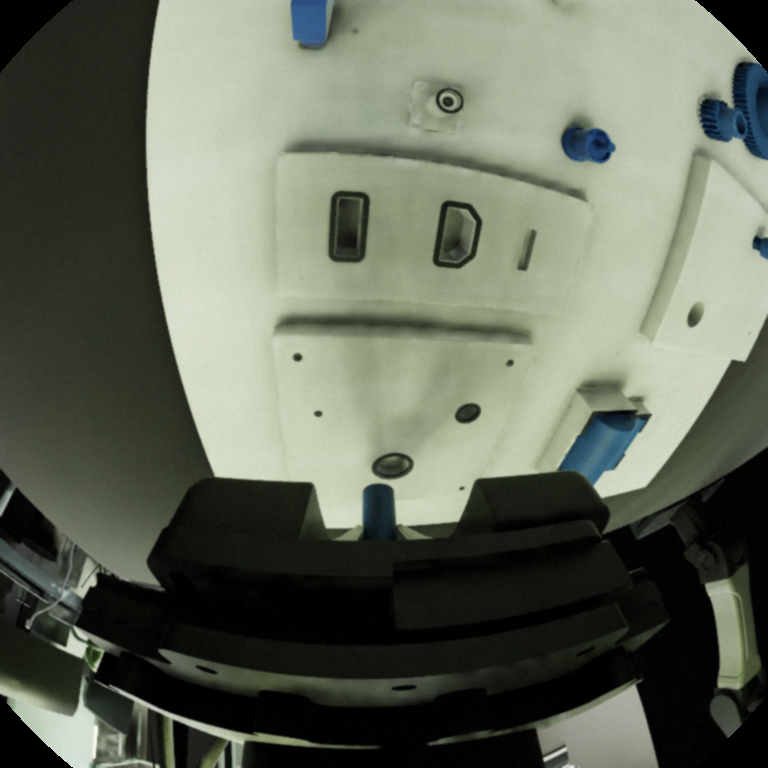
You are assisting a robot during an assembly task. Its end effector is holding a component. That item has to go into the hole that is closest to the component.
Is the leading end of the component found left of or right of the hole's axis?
left
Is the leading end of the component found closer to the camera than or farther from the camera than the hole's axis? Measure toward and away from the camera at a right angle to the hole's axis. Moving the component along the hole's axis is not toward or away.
farther
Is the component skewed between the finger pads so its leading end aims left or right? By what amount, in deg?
right, 0.1°
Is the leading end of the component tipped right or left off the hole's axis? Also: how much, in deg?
right, 4.2°
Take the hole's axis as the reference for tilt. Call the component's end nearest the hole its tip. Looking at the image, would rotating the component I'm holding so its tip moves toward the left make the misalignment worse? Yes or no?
No
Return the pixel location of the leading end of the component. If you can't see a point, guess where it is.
(378, 491)
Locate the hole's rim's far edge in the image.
(393, 476)
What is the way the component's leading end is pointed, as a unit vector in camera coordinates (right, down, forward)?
[-0.03, -0.60, 0.80]
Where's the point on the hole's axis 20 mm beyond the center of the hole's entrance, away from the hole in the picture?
(397, 498)
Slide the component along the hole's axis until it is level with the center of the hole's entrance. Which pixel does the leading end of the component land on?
(375, 470)
